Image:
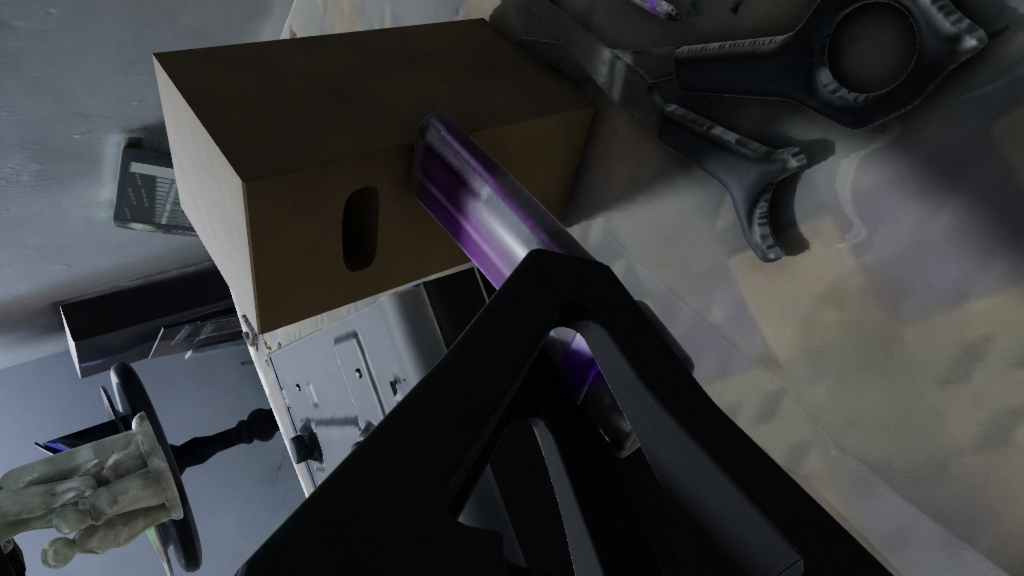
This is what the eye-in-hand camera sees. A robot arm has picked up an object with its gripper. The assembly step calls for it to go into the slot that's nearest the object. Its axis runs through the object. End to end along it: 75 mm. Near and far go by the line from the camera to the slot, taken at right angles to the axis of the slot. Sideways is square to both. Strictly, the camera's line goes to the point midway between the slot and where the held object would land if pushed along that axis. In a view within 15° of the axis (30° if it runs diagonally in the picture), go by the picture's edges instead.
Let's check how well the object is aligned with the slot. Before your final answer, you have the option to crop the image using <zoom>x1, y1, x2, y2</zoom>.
<zoom>140, 0, 610, 470</zoom>
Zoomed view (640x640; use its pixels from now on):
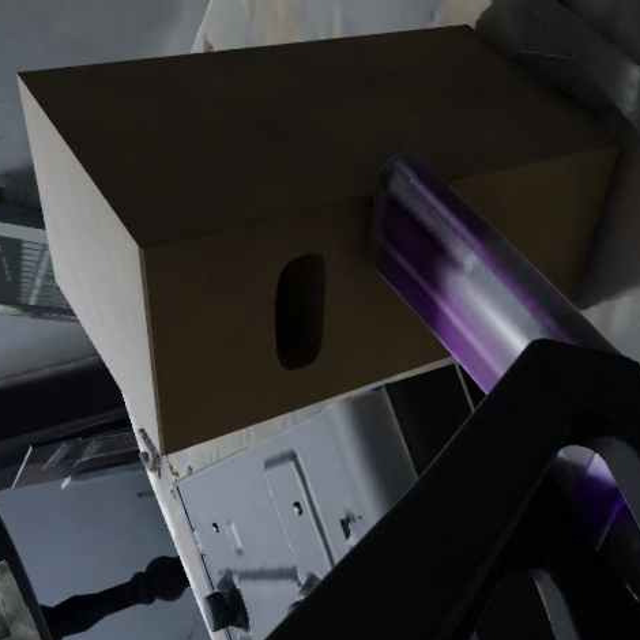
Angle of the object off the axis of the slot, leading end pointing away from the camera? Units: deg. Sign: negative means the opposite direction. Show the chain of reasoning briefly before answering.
Leading end at [389, 211]
30 mm back along its center line: [497, 331]
If it were straight, that would be at [499, 322]
The difference has a component of 6.4 px away from the camera
At about 3.82 px/mm, that's 6.4 / 3.82 = 1.7 mm
Its rear end leans asin(1.7 / 30) = 3° that way, so its leading end points towards the camera
=> -3
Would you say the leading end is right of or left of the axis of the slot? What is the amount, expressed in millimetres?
right, 22.3 mm
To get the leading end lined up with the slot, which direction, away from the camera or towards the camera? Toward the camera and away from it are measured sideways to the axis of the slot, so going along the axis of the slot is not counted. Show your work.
Leading end at [389, 211], slot at [300, 315]
Gap along the axis ≈ 1.6 mm
Pushed straight in, it lands at [384, 206]
Its miss has a component of 26.2 px towards the camera
Scale that way ≈ 4.24 px/mm
Offset = 26.2 / 4.24 = 6.2 mm
=> away
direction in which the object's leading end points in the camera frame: [-0.59, -0.67, 0.45]
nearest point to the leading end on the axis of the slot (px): [304, 321]
